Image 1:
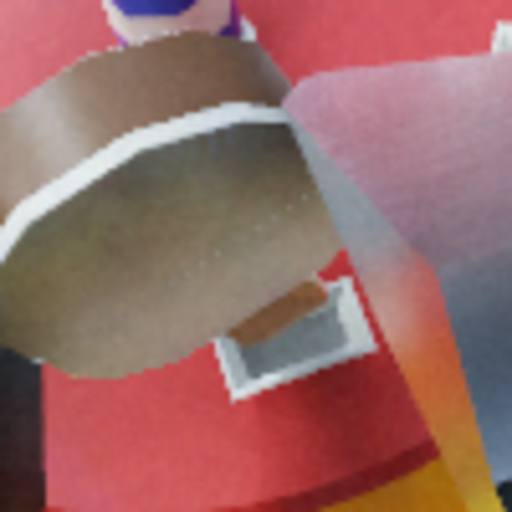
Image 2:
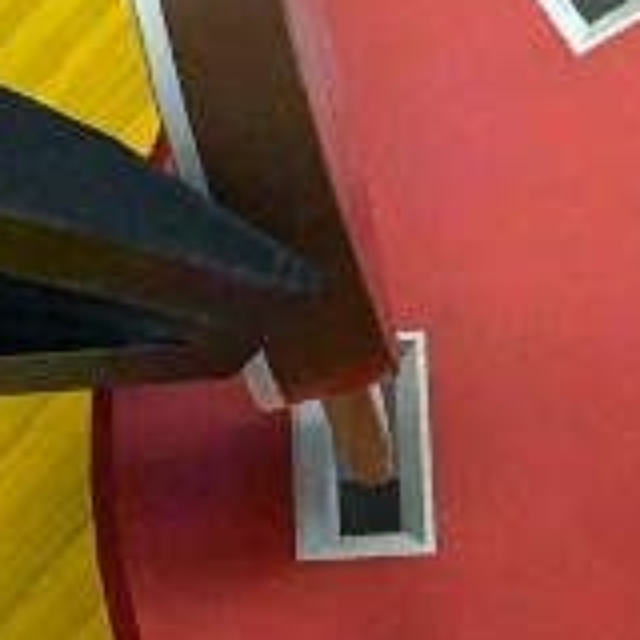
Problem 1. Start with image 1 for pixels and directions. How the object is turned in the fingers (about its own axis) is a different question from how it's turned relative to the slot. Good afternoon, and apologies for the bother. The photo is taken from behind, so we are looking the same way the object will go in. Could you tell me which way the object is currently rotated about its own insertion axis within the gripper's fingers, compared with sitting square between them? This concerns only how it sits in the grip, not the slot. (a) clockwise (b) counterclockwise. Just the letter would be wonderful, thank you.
b
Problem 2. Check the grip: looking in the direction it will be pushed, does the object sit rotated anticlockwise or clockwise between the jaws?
It sits rotated anticlockwise between the jaws.
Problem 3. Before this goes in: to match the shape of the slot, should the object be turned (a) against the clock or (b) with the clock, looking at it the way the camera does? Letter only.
b
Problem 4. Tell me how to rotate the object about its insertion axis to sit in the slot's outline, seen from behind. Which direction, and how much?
Clockwise, 8 degrees
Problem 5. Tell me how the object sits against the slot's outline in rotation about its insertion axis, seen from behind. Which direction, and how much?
Counterclockwise, 8 degrees
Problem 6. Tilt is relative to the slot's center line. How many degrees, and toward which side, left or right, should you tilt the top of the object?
12 degrees, right
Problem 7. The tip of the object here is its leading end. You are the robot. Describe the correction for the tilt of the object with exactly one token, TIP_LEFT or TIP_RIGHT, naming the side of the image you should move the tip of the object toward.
TIP_LEFT
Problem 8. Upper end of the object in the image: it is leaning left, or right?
left
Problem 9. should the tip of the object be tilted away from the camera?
no
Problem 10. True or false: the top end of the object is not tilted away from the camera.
True
